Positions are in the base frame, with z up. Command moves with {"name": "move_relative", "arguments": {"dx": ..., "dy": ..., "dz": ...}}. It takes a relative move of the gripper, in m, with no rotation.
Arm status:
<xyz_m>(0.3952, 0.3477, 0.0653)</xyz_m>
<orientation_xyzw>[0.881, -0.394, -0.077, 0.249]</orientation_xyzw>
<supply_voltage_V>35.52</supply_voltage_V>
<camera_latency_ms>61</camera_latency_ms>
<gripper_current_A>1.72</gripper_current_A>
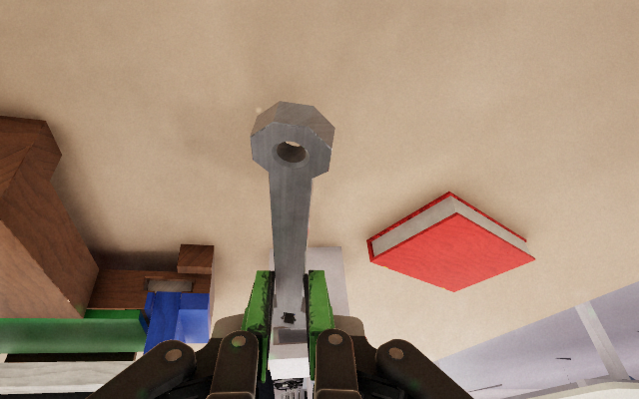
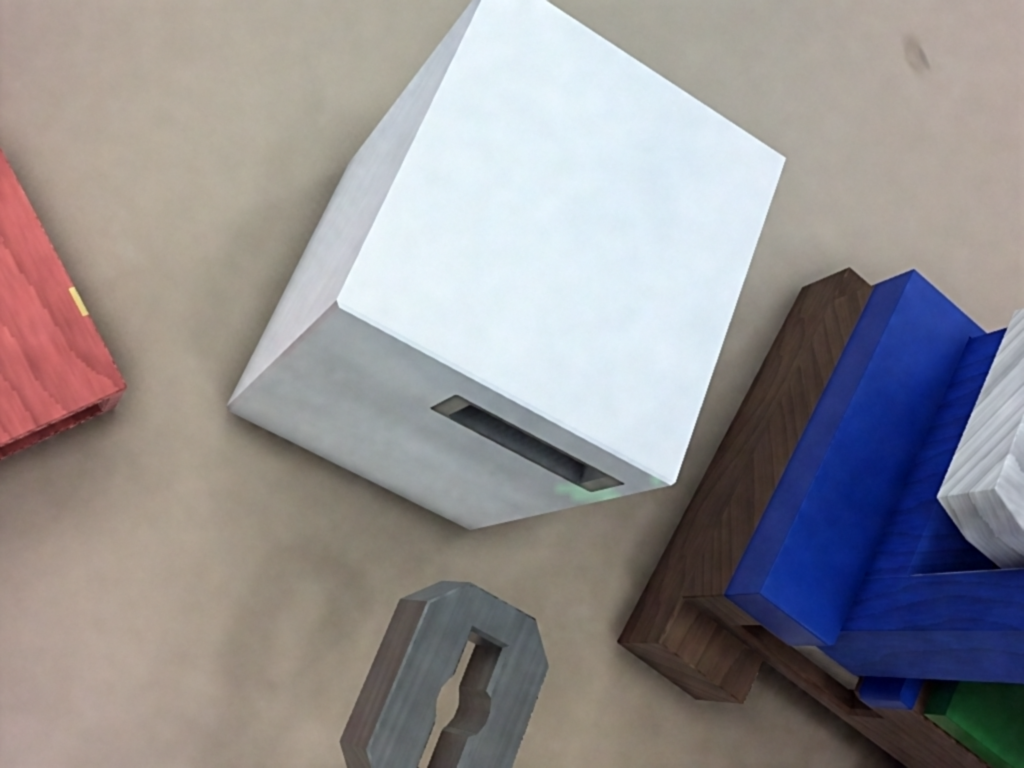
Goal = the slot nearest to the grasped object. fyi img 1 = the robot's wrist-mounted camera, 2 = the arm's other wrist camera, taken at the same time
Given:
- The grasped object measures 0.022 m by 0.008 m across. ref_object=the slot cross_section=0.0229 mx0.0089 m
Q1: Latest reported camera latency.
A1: 61 ms
